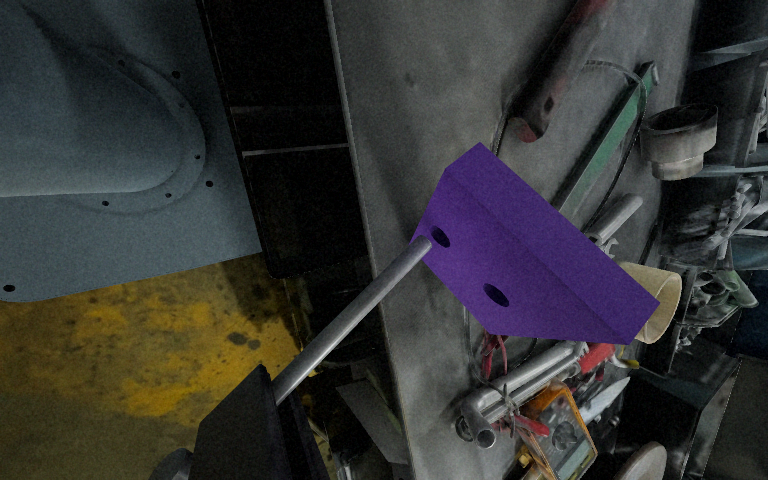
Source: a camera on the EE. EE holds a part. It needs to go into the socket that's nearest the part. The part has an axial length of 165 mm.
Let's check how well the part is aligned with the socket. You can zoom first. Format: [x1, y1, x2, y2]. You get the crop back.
[340, 180, 460, 300]
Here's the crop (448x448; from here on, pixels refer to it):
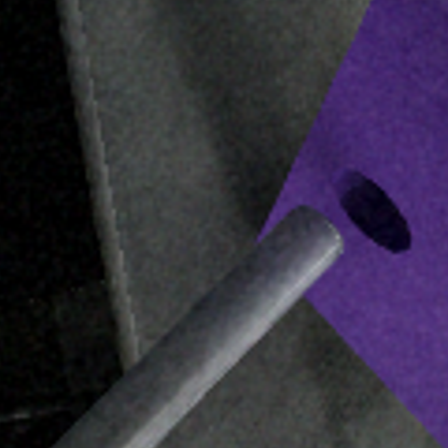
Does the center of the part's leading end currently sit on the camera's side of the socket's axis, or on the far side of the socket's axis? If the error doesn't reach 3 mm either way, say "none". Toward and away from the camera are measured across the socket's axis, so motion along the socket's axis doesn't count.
none
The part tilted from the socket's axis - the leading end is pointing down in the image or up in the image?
Up
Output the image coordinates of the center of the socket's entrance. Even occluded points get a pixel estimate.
(370, 211)
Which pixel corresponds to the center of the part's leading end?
(322, 224)
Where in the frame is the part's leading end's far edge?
(313, 233)
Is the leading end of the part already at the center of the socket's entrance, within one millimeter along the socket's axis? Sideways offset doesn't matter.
No
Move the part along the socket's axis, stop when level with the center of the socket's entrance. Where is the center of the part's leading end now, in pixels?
(353, 198)
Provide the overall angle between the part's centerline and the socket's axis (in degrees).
5°
